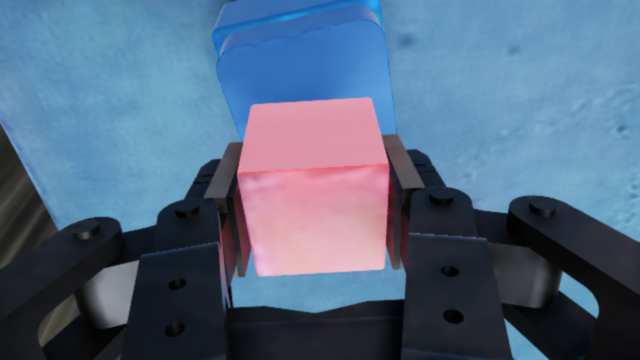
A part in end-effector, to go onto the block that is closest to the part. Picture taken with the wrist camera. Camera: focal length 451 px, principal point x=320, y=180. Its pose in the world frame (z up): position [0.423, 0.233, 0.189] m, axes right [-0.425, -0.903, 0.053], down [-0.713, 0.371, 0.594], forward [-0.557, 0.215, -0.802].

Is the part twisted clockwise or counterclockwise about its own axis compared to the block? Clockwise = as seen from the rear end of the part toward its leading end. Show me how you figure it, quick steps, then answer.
Across its leading end, its midline runs from x=258, y=154 to x=370, y=147
Matched to the block, that would run from x=260, y=161 to x=370, y=140
So it's rolled about 9° clockwise
=> Clockwise

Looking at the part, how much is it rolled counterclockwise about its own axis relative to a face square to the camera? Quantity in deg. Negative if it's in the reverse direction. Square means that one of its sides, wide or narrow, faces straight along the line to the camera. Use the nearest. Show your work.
Across its leading end, its midline runs from x=258, y=154 to x=370, y=147
Square to the camera, that would run from x=258, y=152 to x=370, y=149
So it's rolled about 2° counterclockwise
=> 2

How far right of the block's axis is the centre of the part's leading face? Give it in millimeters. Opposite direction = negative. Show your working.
Leading end at x=314, y=150, block at x=313, y=111
Gap along the axis ≈ 32.2 mm
Pushed straight on, it lands at x=310, y=103
Its miss has a component of 1.8 px left
Scale that way ≈ 2.67 px/mm
Offset = 1.8 / 2.67 = 0.7 mm
=> -0.7

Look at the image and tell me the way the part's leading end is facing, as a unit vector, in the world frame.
[-0.02, -0.02, -1.00]

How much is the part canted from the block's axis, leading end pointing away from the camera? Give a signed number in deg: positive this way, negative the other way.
0

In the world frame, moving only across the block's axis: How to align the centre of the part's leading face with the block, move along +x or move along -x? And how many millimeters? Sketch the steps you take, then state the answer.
Move right ≈ 0.7 mm, along [-0.37, -0.93, 0.00]
Move farther from the camera ≈ 3.4 mm, along [-0.93, 0.37, 0.00]
x: 0.7 × -0.37 + 3.4 × -0.93 = -3.4 mm
=> -x, 3.4 mm

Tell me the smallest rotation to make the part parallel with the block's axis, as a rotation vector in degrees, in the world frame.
[1, -1, 0]

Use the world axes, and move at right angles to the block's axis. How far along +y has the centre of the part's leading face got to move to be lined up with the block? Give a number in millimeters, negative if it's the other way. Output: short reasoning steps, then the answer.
Move right ≈ 0.7 mm, along [-0.37, -0.93, 0.00]
Move farther from the camera ≈ 3.4 mm, along [-0.93, 0.37, 0.00]
y: 0.7 × -0.93 + 3.4 × 0.37 = 0.6 mm
=> 0.6

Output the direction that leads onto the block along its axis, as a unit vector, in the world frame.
[0.00, 0.00, -1.00]

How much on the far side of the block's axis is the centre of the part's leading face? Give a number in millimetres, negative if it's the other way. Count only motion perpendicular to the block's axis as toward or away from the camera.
-3.4

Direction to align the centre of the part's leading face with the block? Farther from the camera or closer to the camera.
Farther

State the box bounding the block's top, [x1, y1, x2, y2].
[208, 13, 401, 189]

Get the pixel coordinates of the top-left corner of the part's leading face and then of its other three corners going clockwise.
x=250, y=103, x=371, y=96, x=370, y=191, x=265, y=198

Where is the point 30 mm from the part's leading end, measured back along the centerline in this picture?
x=316, y=212

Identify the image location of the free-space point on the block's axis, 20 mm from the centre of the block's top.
x=315, y=139

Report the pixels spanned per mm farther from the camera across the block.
2.4

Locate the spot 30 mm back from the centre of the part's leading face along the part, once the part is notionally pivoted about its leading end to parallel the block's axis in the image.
x=319, y=213
